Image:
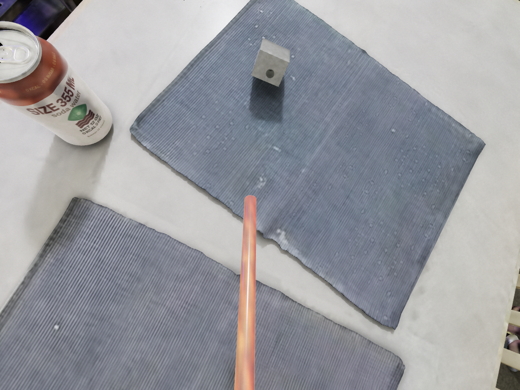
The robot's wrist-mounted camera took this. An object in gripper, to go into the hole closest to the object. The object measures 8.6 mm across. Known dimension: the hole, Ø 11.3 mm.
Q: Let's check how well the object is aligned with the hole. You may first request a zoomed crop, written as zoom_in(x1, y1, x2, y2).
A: zoom_in(130, 20, 350, 240)
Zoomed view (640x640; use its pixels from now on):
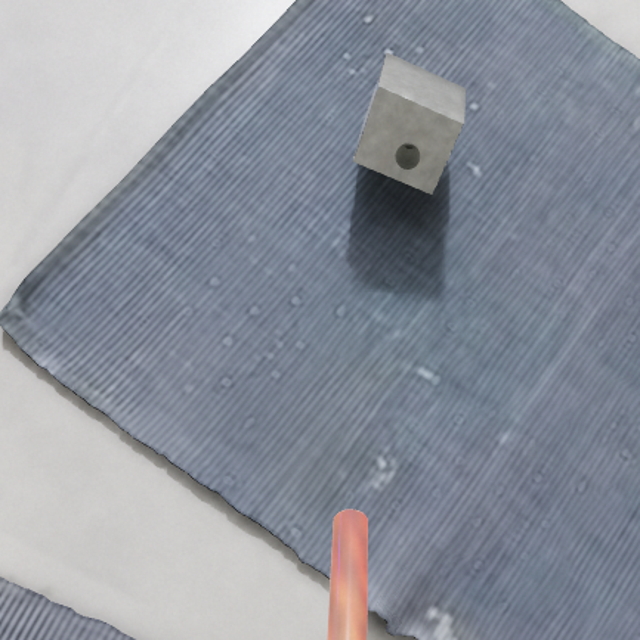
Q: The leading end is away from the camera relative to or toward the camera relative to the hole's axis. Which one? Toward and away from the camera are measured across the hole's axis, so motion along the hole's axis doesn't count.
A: Toward
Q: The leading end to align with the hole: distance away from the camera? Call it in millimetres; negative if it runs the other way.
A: 2.8
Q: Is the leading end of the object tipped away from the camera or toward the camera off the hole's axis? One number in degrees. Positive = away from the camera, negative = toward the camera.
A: 2
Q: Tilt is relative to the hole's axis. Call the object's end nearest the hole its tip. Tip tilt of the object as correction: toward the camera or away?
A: As correction, the tip should be tilted 2° toward the camera.
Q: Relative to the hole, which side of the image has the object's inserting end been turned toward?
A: Left
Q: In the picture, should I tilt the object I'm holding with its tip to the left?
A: No
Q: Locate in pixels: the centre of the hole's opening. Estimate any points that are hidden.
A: [407, 156]
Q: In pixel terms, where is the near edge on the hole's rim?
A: [409, 143]
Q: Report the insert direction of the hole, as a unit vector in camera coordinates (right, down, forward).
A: [0.09, -0.76, 0.64]
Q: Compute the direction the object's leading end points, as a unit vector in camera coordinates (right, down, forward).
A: [0.00, -0.75, 0.67]
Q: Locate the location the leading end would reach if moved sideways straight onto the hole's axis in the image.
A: [351, 527]
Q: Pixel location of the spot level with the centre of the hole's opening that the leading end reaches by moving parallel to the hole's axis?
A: [407, 150]
